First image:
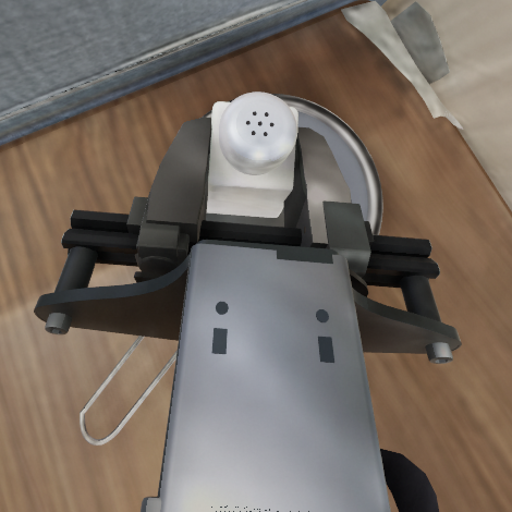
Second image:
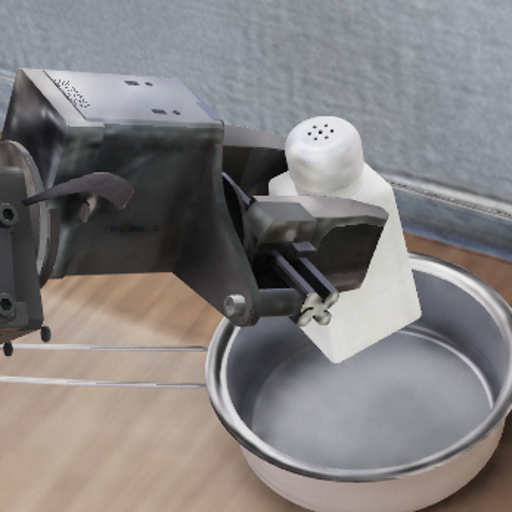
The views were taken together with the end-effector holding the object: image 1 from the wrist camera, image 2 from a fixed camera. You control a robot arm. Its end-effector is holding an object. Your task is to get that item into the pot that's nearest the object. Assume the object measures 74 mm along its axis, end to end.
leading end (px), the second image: [351, 312]
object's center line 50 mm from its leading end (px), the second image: [331, 195]
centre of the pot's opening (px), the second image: [365, 354]
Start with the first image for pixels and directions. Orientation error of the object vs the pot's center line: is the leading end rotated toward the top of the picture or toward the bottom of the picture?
up
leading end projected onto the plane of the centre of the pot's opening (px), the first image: [242, 180]
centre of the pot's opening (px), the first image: [274, 192]
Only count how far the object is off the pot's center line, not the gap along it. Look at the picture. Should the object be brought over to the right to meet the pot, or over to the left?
right
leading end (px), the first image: [243, 178]
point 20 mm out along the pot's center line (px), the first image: [282, 182]
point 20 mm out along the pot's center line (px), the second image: [361, 309]
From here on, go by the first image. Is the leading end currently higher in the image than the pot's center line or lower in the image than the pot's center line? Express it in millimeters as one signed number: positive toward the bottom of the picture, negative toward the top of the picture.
-5.8
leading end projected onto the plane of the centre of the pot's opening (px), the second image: [352, 321]
